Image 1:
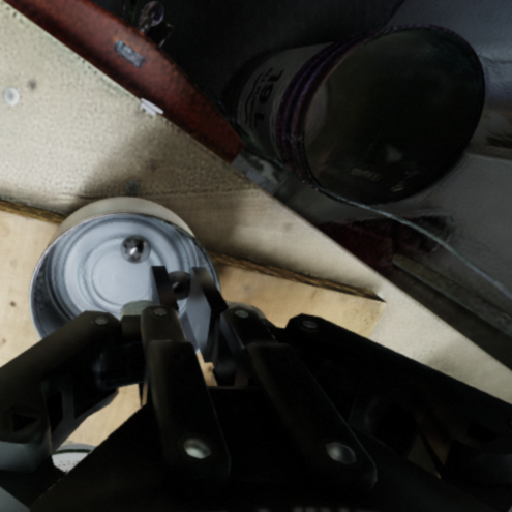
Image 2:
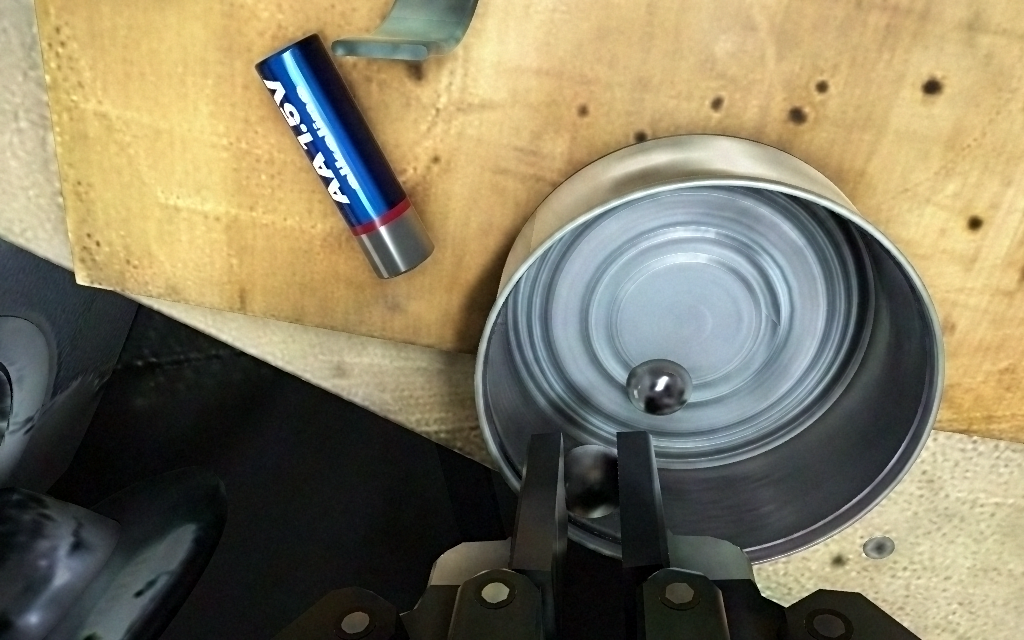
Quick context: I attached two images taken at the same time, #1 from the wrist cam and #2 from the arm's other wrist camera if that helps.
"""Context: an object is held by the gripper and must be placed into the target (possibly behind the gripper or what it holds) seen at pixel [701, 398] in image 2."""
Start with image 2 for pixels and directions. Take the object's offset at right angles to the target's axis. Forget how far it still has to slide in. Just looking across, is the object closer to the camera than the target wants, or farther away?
farther away
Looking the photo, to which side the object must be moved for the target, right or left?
Right
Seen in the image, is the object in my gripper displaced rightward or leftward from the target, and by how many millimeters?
Leftward, 22.3 mm
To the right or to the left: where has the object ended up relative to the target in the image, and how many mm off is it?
To the left, 22.3 mm
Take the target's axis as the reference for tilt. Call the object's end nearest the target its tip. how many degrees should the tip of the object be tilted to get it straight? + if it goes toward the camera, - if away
+11°
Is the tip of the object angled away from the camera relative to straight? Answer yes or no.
yes
